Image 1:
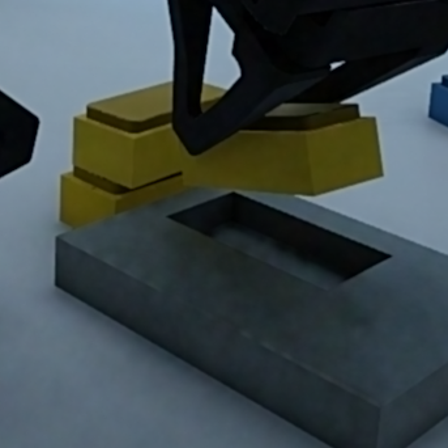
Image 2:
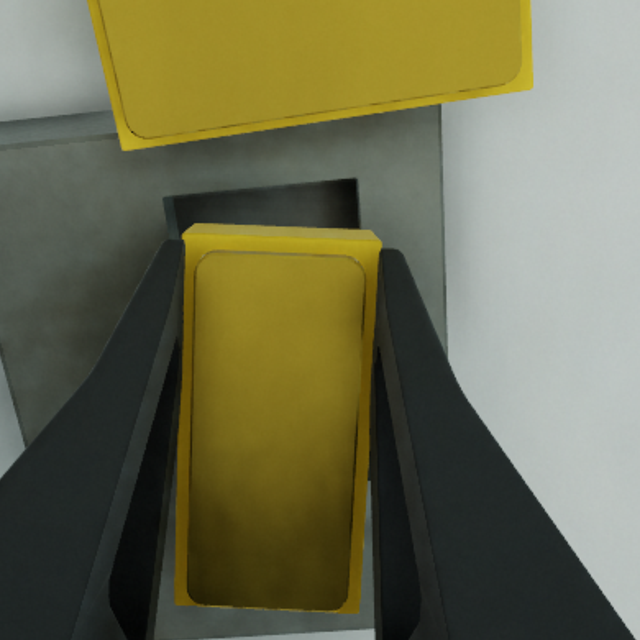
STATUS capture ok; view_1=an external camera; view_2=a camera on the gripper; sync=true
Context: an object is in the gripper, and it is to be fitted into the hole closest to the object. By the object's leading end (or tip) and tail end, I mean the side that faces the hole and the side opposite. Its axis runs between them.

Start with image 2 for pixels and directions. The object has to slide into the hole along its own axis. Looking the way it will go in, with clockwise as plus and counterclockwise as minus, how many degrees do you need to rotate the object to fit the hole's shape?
-8°
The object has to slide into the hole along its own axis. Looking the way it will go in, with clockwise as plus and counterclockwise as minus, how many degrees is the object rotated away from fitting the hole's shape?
+8°
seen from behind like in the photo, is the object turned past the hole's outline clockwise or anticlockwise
clockwise
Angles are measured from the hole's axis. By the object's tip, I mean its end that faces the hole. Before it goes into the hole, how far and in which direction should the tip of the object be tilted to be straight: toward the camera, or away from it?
17° toward the camera
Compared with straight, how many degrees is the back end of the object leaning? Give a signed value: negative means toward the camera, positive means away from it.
-17°
